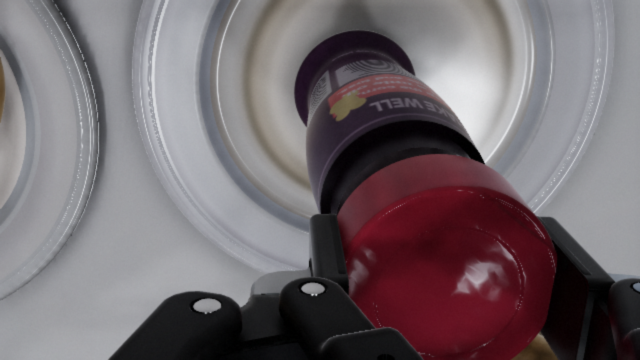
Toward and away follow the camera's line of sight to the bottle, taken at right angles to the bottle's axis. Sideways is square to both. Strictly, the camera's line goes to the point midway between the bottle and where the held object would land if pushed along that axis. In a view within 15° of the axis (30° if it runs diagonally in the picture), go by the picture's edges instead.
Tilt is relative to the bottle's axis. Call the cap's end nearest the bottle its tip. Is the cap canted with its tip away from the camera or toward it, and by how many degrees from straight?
Tip away from the camera, 5°
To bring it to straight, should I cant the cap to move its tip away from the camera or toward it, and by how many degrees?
Tip toward the camera, 5°
